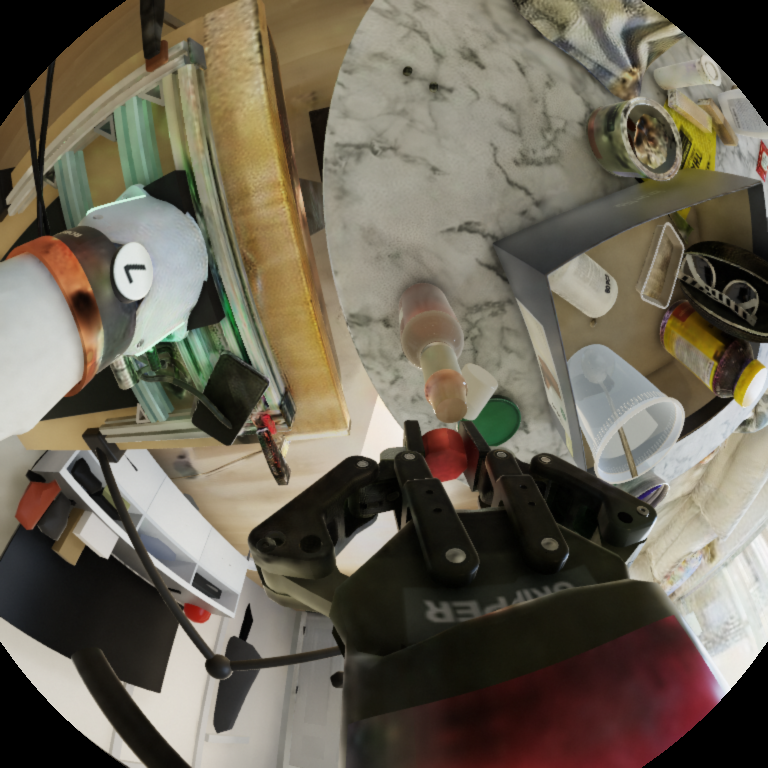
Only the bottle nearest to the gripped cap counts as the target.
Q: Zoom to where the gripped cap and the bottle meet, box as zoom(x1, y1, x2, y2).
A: zoom(370, 370, 480, 480)
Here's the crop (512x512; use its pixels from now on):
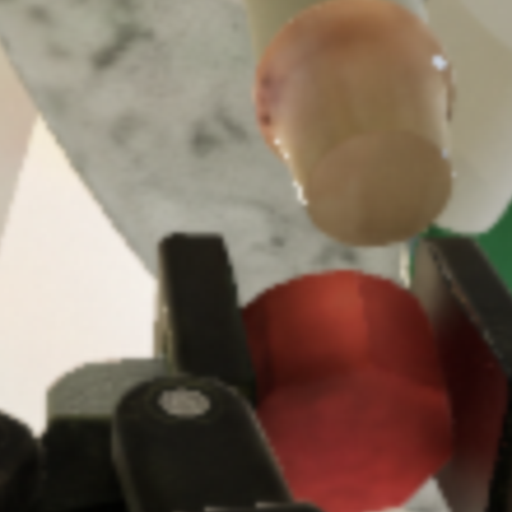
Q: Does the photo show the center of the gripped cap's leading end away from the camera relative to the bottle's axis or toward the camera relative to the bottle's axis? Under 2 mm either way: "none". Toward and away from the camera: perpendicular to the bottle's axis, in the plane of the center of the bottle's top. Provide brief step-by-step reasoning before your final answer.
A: Leading end at (325, 353), bottle at (379, 190)
Gap along the axis ≈ 20.5 mm
Pushed straight on, it lands at (305, 234)
Its miss has a component of 27.1 px away from the camera
Scale that way ≈ 6.38 px/mm
Offset = 27.1 / 6.38 = 4.2 mm
So: Away
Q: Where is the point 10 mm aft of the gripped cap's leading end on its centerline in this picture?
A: (336, 419)
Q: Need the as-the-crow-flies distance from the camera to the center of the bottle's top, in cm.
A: 17.7 cm
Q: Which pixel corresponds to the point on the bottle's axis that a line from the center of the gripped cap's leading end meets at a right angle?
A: (407, 308)
